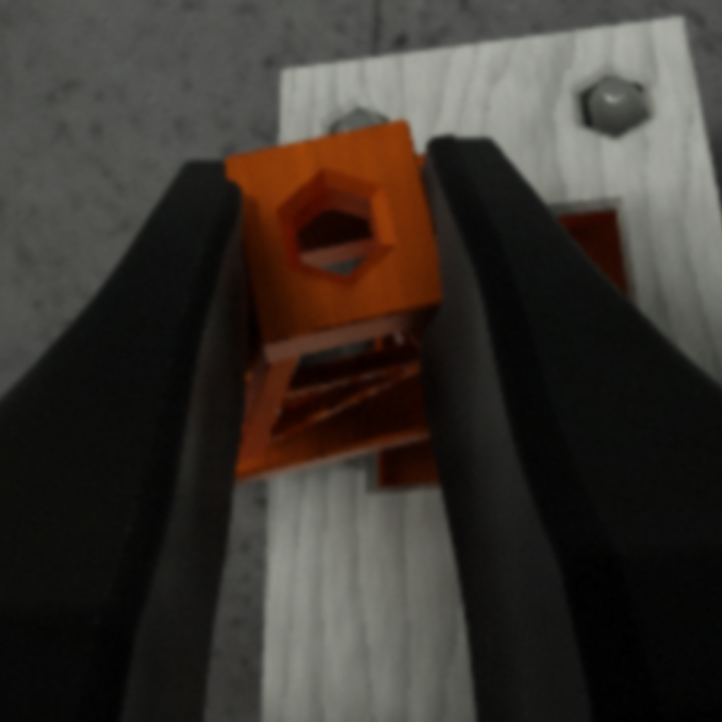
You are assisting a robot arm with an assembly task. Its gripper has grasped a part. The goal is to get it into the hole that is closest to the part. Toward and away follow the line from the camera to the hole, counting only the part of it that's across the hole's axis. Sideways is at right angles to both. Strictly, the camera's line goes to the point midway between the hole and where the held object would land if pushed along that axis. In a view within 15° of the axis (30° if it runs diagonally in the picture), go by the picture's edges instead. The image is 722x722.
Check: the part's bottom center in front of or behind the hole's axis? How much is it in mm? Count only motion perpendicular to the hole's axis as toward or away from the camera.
8 mm behind
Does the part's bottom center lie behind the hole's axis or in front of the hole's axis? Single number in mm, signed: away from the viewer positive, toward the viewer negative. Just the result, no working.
8
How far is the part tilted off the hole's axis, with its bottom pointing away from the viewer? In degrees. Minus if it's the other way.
16
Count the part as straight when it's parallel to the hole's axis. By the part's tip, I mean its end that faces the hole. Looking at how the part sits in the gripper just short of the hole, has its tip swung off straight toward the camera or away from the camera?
Its tip has swung 16° away from the camera.
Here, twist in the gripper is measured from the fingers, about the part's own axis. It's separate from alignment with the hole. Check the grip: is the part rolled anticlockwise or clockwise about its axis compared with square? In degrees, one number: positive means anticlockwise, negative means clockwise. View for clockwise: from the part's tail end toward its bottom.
11
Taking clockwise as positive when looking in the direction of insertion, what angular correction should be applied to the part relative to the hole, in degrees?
11°
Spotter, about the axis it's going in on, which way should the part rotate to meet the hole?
Clockwise
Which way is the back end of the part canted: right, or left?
It's canted right.
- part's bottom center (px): (333, 321)
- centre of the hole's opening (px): (500, 338)
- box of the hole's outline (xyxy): [366, 200, 657, 489]
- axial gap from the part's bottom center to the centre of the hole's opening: 8 mm
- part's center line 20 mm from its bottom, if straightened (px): (288, 248)
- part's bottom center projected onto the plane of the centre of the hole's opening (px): (350, 347)
